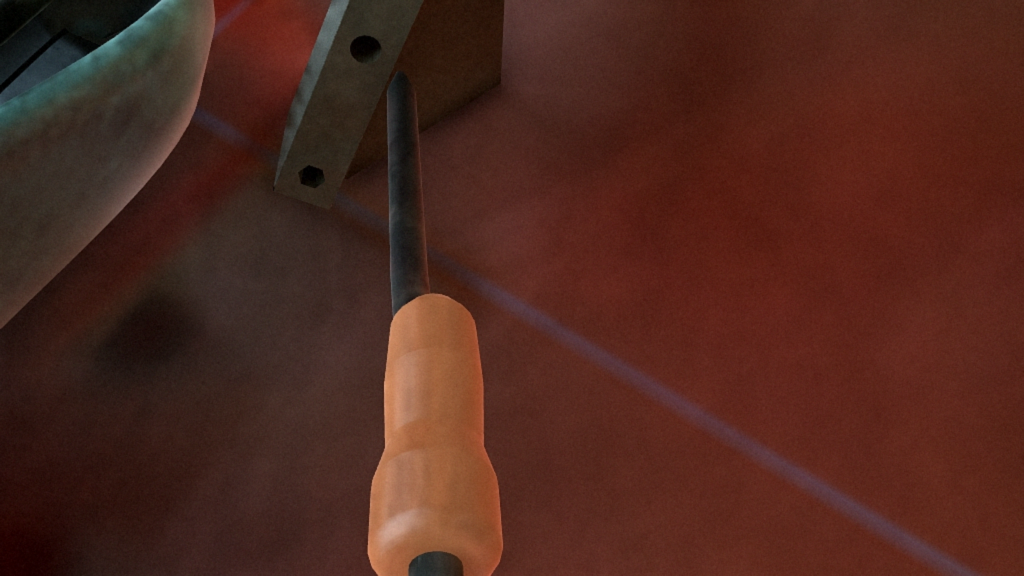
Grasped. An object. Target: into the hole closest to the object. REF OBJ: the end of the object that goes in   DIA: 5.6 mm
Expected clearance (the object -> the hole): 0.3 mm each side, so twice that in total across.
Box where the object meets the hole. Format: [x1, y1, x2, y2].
[290, 0, 480, 190]
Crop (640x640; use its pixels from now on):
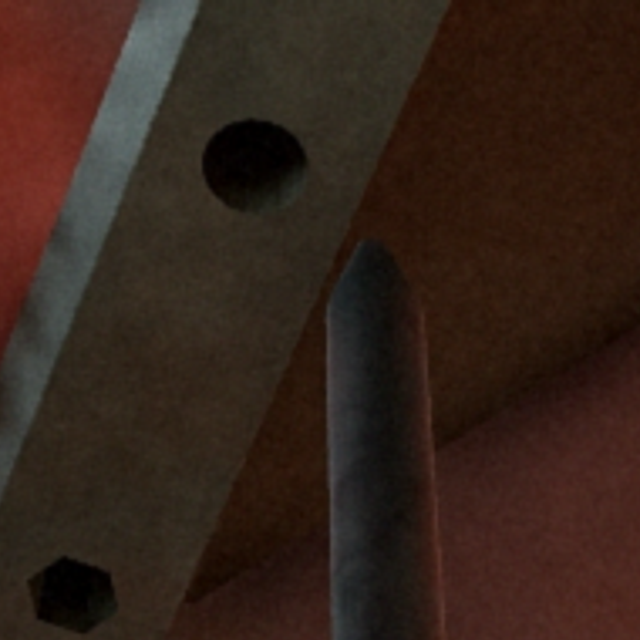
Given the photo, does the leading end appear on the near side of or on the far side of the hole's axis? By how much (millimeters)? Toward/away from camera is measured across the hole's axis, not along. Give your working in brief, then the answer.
Leading end at x=372, y=252, hole at x=255, y=167
Gap along the axis ≈ 4.4 mm
Pushed straight in, it lands at x=373, y=215
Its miss has a component of 37.1 px to the far side
Scale that way ≈ 14.99 px/mm
Offset = 37.1 / 14.99 = 2.5 mm
=> Far side, 2.5 mm
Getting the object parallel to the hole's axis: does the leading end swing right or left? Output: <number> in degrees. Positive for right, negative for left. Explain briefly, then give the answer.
Leading end at x=372, y=252
30 mm back along its center line: x=375, y=511
If it were straight, that would be at x=360, y=537
The difference has a component of 12.6 px right
At about 19.11 px/mm, that's 12.6 / 19.11 = 0.7 mm
Its tail end leans asin(0.7 / 30) = 1° that way, so its leading end points left
=> 1
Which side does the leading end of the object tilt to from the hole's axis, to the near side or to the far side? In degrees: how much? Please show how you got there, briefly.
Leading end at x=372, y=252
30 mm back along its center line: x=375, y=511
If it were straight, that would be at x=360, y=537
The difference has a component of 26.2 px to the near side
At about 15.89 px/mm, that's 26.2 / 15.89 = 1.6 mm
Its tail end leans asin(1.6 / 30) = 3° that way, so its leading end points to the far side
=> Far side, 3°
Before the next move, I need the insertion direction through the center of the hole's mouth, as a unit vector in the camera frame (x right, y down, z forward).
[-0.06, -0.66, 0.75]
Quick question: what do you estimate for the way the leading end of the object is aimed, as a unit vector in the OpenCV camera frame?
[-0.09, -0.62, 0.78]
